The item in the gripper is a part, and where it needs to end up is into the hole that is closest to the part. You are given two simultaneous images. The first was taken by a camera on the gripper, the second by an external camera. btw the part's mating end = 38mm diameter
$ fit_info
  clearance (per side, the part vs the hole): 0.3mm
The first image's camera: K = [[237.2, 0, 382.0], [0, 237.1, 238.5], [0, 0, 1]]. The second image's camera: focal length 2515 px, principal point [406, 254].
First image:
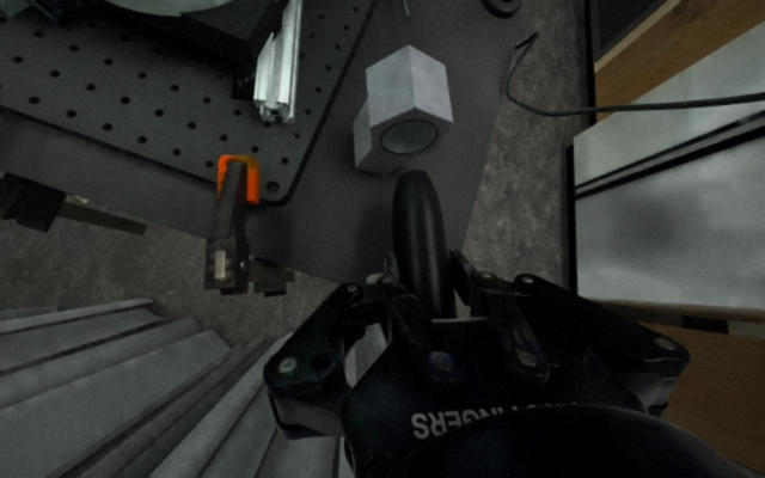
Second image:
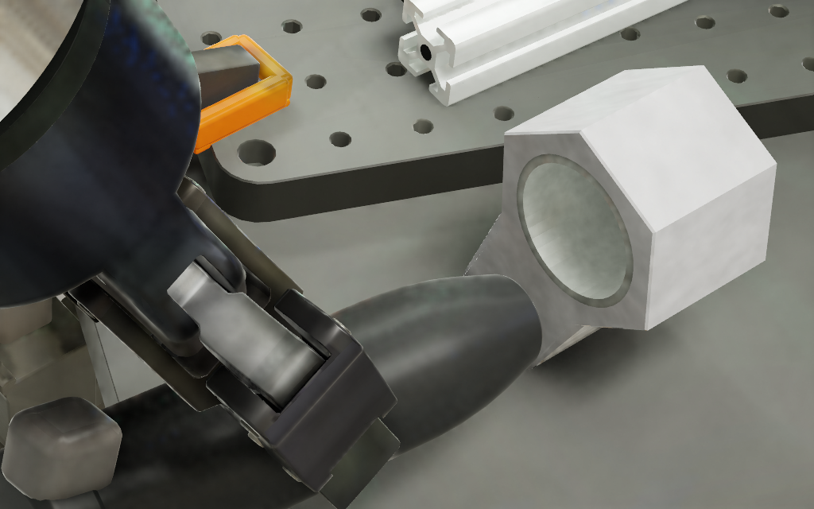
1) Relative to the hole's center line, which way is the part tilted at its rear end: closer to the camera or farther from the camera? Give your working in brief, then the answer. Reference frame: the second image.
If it were straight, the part would be seen about 58° from end-on
It's seen about 54° from end-on
Its rear end leans 58 - 54 = 4° closer to the camera, so its leading end points farther from the camera
=> closer
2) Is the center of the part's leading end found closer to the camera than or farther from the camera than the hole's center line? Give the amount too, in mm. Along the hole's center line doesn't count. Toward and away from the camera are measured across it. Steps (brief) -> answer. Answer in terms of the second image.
The second image: leading end at [513, 318], hole at [573, 231]
The first image: leading end at [412, 177], hole at [408, 138]
Let g be the gap along the axis, d the offset away from the second image's camera, and s the offset downward in the second image
s ≈ 11.9 mm
In the second image it looks 24.5 mm out along the axis: 0.83 g + 0.56 d - 0.01 s = 24.5
In the first image it looks -0.1 mm across the axis (right is positive): -0.79 d + 0.62 s = -0.1
Solving: g = 23.3 mm, d = 9.5 mm
=> farther, 9.5 mm
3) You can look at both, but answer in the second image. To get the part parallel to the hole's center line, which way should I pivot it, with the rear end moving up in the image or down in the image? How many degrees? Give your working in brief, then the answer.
Leading end at [513, 318]
50 mm back along its center line: [362, 385]
If it were straight, that would be at [364, 403]
The difference has a component of 16.1 px up in the image
At about 4.05 px/mm, that's 16.1 / 4.05 = 4.0 mm
Its rear end leans asin(4.0 / 50) = 5° that way, so its leading end points down in the image
=> down, 5 degrees
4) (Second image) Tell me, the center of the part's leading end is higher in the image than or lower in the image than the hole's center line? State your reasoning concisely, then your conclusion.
Leading end at [513, 318], hole at [573, 231]
Gap along the axis ≈ 23.4 mm
Pushed straight in, it lands at [578, 281]
Its miss has a component of 45.6 px down in the image
Scale that way ≈ 3.84 px/mm
Offset = 45.6 / 3.84 = 11.9 mm
=> lower
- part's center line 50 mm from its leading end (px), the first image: [419, 239]
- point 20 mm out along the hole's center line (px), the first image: [411, 164]
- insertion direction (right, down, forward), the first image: [-0.08, -0.98, 0.17]
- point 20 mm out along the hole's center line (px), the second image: [517, 262]
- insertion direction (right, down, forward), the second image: [0.76, -0.41, 0.51]
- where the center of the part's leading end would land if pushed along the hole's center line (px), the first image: [409, 149]
